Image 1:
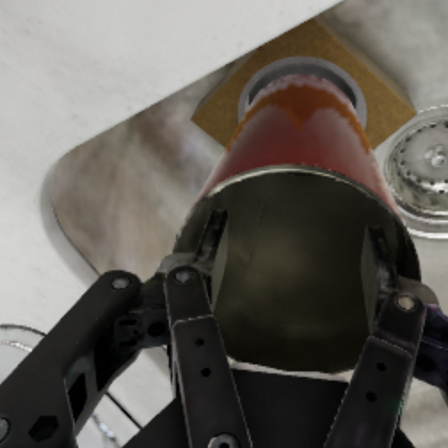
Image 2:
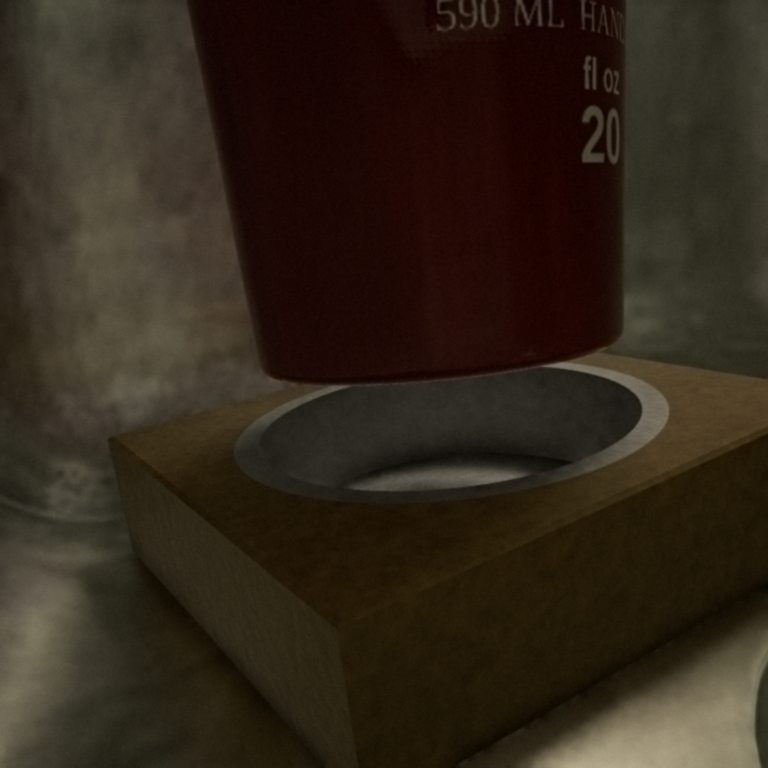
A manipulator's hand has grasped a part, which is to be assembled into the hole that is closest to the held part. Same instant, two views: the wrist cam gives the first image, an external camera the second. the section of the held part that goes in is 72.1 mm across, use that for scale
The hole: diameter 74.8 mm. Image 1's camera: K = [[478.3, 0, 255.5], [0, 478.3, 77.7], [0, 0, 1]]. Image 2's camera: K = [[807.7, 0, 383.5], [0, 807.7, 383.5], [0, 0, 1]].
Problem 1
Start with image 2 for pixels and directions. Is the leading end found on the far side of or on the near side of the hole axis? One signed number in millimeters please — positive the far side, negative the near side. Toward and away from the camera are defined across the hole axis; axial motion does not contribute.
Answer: -0.2
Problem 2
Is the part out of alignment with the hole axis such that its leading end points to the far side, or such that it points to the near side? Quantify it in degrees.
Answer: Near side, 6°
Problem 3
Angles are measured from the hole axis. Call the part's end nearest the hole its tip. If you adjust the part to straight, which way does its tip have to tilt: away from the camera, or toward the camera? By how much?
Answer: Away from the camera, 6 degrees
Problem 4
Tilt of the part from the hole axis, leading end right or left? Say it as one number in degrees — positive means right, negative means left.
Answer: -1
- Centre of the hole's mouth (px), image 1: [301, 116]
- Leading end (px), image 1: [301, 126]
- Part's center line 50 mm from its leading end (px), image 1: [299, 162]
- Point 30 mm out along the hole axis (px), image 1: [300, 139]
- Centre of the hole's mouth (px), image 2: [445, 415]
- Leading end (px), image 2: [439, 353]
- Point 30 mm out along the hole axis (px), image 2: [428, 265]
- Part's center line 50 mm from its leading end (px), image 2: [413, 86]
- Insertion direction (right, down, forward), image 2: [0.12, 0.96, 0.26]
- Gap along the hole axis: 12.8 mm
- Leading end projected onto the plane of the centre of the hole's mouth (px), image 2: [446, 415]
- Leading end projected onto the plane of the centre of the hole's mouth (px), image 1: [301, 116]
